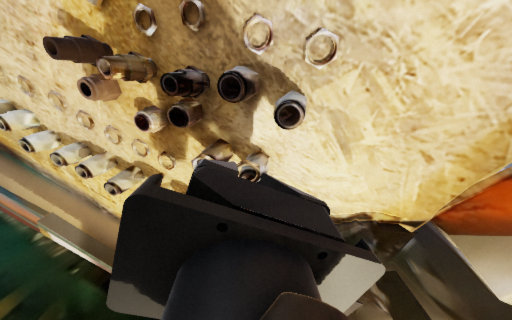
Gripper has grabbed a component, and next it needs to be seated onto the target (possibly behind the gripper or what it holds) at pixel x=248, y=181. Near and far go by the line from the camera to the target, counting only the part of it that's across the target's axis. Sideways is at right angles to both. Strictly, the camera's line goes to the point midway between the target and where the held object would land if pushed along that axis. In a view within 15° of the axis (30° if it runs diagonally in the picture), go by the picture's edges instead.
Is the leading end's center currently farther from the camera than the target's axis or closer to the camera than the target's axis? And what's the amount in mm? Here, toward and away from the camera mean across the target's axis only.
11 mm closer
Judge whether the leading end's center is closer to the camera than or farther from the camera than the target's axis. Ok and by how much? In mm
11 mm closer
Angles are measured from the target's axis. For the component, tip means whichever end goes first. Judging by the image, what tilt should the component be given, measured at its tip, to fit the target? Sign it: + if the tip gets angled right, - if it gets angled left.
15°
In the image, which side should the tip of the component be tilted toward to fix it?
Right
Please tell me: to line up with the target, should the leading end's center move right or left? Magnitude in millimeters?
6 mm right
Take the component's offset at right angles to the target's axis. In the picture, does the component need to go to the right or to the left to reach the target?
It needs to go to the right.
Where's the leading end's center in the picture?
[246, 172]
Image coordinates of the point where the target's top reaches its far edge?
[244, 188]
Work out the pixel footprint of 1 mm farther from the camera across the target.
0.8
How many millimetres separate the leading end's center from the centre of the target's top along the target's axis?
4 mm
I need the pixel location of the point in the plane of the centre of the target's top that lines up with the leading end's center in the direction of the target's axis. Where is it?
[247, 170]
